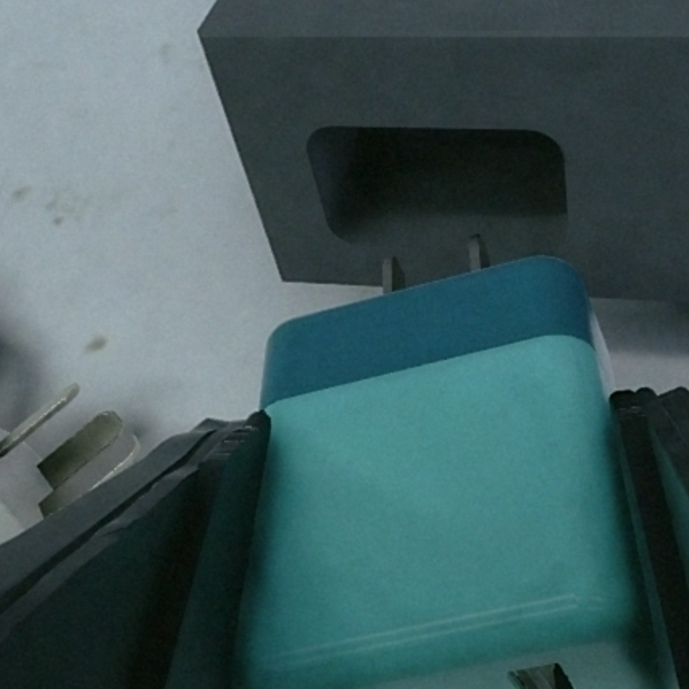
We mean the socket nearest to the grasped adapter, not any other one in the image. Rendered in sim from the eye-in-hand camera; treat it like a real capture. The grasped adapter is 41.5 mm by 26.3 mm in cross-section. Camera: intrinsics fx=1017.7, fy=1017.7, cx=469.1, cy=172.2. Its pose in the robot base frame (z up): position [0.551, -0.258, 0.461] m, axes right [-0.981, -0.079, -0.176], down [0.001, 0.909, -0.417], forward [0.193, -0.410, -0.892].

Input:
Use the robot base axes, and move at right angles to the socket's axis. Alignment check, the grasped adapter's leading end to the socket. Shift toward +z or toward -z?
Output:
-z

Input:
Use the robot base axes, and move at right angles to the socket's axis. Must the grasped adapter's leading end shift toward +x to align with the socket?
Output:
yes

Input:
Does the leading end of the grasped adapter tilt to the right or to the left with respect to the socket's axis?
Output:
left

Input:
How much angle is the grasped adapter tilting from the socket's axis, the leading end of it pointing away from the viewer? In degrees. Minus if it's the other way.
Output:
3

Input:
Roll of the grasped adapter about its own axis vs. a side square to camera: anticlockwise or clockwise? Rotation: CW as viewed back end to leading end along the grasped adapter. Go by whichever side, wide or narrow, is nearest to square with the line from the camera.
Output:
anticlockwise

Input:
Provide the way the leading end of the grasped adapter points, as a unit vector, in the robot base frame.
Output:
[0.20, -0.91, -0.37]

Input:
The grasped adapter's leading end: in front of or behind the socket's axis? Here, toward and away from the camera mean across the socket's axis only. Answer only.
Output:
in front

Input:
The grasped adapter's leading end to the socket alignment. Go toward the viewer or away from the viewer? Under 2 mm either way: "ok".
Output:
away

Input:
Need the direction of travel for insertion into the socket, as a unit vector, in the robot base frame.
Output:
[-0.02, -0.91, -0.40]

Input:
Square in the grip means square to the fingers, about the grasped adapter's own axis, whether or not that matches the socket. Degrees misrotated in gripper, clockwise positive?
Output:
-10°

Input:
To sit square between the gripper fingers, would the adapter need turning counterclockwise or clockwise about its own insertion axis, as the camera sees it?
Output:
Clockwise

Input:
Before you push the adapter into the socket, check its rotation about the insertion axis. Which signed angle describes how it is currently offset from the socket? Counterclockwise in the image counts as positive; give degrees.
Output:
+11°

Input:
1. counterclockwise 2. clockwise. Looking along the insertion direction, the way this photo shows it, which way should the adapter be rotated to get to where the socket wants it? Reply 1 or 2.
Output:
2
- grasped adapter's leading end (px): (436,253)
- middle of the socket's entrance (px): (438,191)
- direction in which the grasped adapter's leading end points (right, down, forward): [-0.06, -0.67, 0.74]
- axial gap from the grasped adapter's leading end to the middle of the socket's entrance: 22.0 mm
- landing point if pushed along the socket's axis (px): (462,153)
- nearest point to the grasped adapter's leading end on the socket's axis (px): (411,291)
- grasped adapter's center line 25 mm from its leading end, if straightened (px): (399,396)
